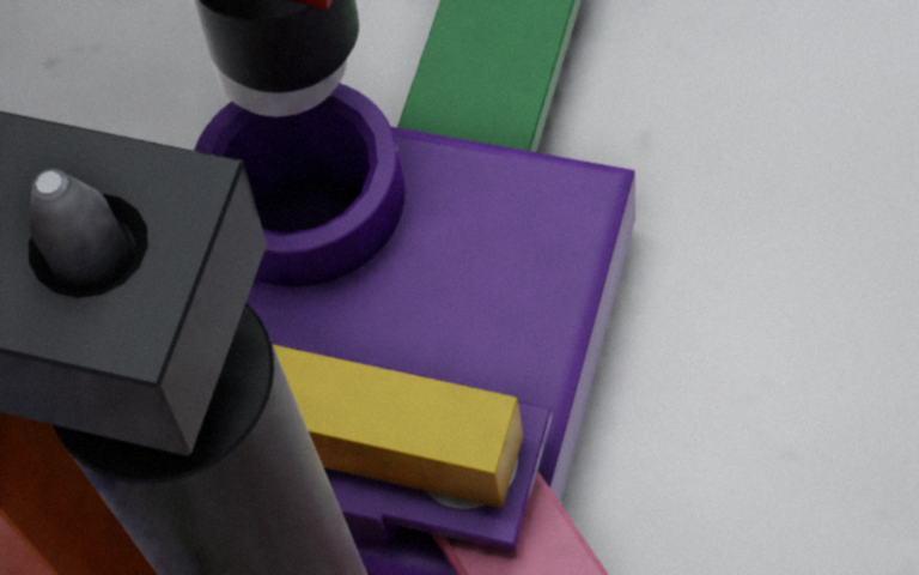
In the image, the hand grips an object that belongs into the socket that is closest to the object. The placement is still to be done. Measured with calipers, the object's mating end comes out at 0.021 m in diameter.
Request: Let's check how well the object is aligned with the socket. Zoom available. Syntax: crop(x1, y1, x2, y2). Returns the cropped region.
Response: crop(180, 0, 550, 370)
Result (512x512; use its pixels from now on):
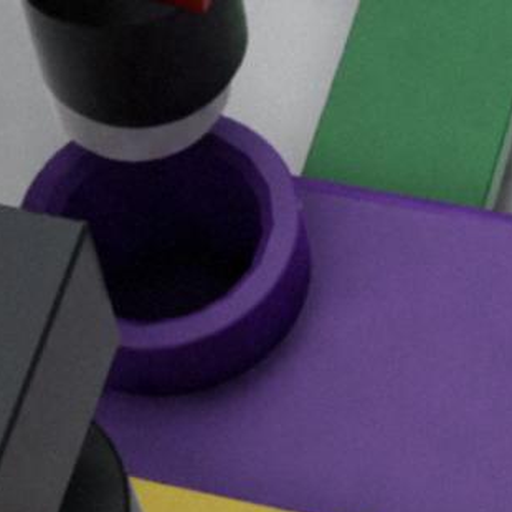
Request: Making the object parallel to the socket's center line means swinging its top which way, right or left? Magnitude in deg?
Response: Left, 3 degrees
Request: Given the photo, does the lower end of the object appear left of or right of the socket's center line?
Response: Right
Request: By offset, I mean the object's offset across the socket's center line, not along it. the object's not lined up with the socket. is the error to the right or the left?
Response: to the right
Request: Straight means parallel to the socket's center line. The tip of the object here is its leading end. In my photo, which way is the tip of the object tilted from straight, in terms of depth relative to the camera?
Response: Toward the camera
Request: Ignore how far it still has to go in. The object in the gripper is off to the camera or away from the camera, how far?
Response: Away from the camera, 11.3 mm.
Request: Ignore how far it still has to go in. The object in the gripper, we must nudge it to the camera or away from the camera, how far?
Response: To the camera, 11.3 mm.
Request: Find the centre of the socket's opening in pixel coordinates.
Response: (156, 224)
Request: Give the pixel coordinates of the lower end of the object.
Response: (143, 99)
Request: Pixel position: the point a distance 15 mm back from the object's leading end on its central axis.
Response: (123, 11)
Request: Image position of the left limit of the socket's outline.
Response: (46, 258)
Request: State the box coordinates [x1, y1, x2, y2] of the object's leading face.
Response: [57, 32, 230, 167]
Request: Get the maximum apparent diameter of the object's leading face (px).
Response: 175 px
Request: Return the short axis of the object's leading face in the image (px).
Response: 133 px
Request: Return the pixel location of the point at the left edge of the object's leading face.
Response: (58, 122)
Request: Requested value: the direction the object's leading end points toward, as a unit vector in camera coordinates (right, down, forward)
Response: [0.07, 0.54, 0.84]
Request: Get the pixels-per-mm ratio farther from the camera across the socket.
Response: 7.0
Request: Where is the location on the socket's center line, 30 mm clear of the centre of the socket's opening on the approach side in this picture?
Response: (106, 69)
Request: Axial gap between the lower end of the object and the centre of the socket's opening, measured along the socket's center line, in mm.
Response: 8.7 mm
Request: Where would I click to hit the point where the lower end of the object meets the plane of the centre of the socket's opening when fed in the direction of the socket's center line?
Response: (157, 142)
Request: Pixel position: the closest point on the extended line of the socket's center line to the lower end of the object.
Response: (142, 182)
